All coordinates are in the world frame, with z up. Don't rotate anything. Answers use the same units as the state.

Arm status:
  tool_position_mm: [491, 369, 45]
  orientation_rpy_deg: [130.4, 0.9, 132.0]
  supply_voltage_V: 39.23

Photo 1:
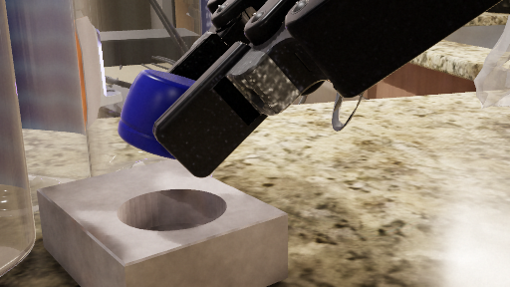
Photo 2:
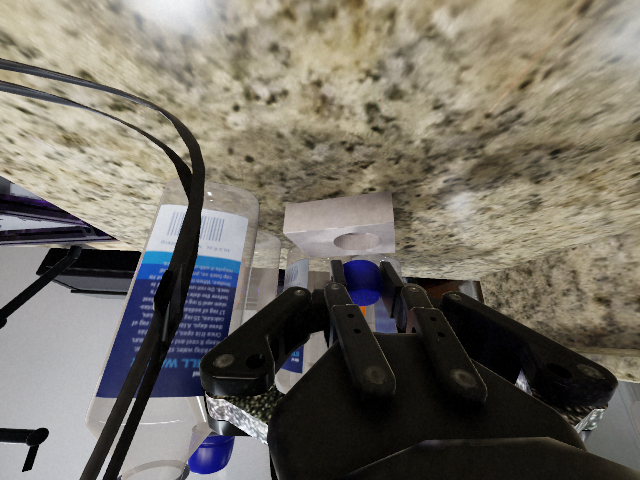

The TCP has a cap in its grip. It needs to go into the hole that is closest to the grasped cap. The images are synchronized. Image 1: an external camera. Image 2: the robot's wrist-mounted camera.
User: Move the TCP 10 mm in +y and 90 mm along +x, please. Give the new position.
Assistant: [581, 379, 45]
